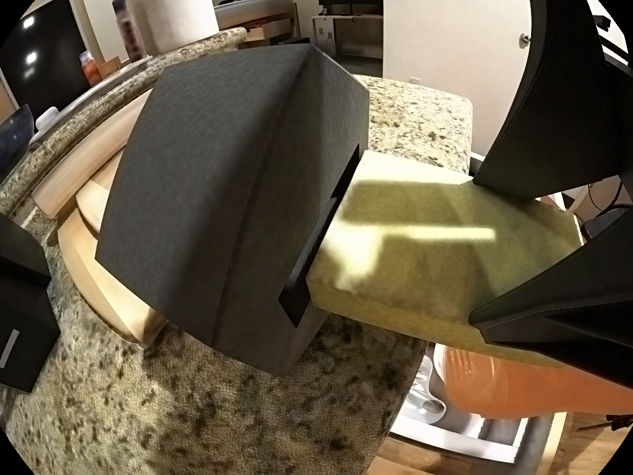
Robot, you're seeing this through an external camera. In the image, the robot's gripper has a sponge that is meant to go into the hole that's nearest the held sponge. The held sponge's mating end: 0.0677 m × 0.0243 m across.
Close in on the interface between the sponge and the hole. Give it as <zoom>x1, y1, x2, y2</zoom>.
<zoom>210, 60, 570, 420</zoom>
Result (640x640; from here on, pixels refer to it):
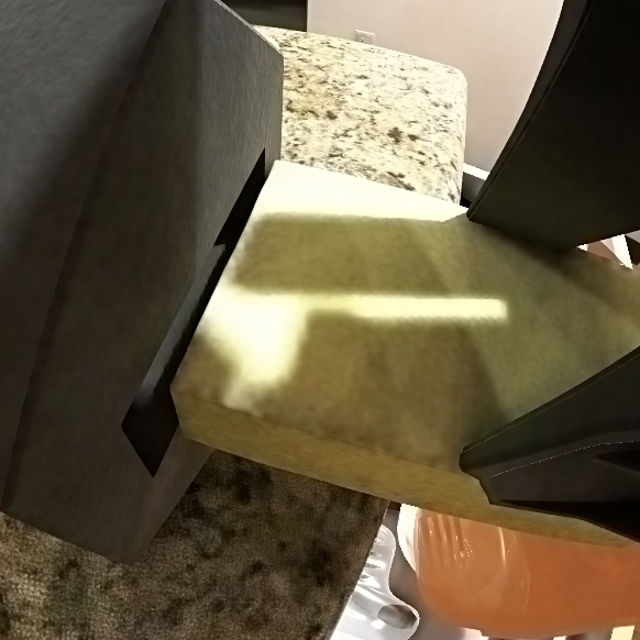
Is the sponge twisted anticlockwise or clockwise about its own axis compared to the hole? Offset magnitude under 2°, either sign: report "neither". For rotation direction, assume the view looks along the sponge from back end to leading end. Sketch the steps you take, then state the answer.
Across its leading end, its midline runs from (174, 415) to (273, 194)
Matched to the hole, that would run from (174, 415) to (273, 194)
So it's rolled about 0°
Final answer: neither
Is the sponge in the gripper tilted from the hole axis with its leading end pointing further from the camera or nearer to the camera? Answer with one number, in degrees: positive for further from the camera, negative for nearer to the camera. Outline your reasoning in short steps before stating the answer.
If it were straight, the sponge would be seen about 77° from end-on
It's seen about 78° from end-on
Its back end leans 78 - 77 = 1° further from the camera, so its leading end points nearer to the camera
Final answer: -1
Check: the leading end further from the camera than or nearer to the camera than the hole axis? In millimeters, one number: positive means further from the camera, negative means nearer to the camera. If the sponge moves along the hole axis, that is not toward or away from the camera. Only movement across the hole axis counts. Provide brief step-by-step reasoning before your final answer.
Leading end at (233, 283), hole at (215, 298)
Gap along the axis ≈ 1.0 mm
Pushed straight in, it lands at (229, 282)
Its miss has a component of 10.0 px further from the camera
Scale that way ≈ 1.12 px/mm
Offset = 10.0 / 1.12 = 8.9 mm
Final answer: 8.9
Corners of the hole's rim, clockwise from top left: (265, 145), (263, 233), (153, 479), (120, 425)
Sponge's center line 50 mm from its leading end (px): (448, 343)
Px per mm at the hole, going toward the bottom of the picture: 4.9
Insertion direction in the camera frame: [-0.92, -0.26, 0.30]
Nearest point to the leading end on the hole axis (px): (219, 299)
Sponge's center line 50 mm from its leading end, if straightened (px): (449, 343)
